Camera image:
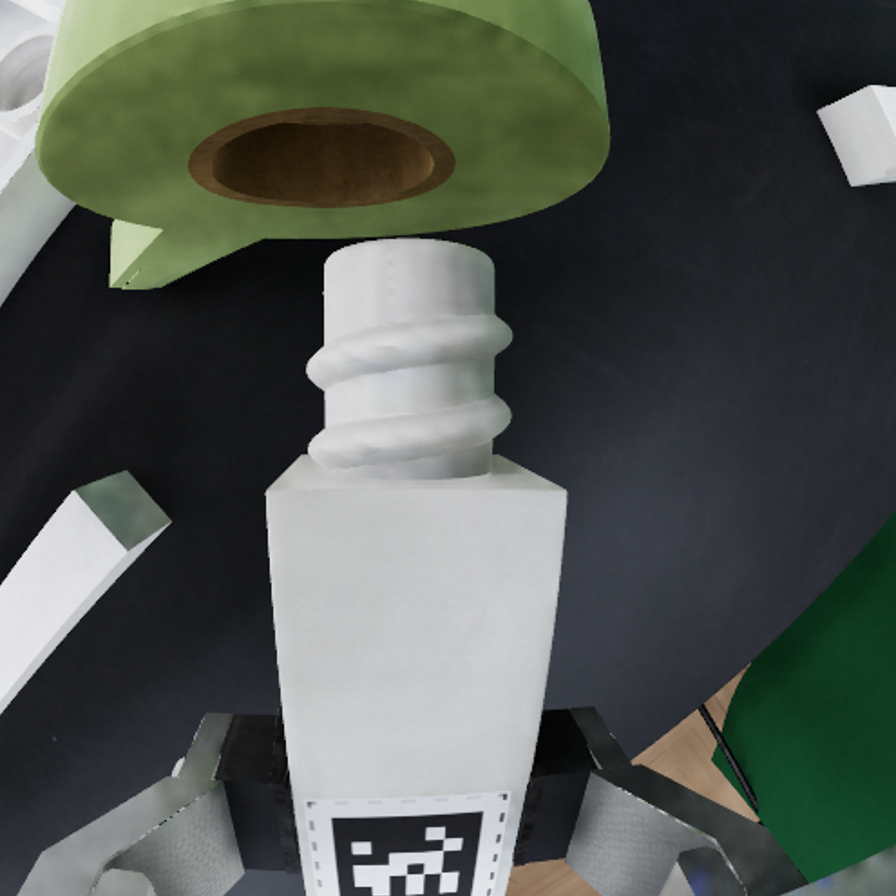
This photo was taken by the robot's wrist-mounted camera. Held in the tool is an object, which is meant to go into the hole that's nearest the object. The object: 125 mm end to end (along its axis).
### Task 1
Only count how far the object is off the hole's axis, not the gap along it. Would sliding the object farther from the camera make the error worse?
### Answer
No
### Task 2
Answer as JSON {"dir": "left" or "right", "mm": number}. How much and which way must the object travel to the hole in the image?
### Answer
{"dir": "left", "mm": 11}
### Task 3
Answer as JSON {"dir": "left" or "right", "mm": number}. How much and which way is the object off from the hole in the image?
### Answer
{"dir": "right", "mm": 11}
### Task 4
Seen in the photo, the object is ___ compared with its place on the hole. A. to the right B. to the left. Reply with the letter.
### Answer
A
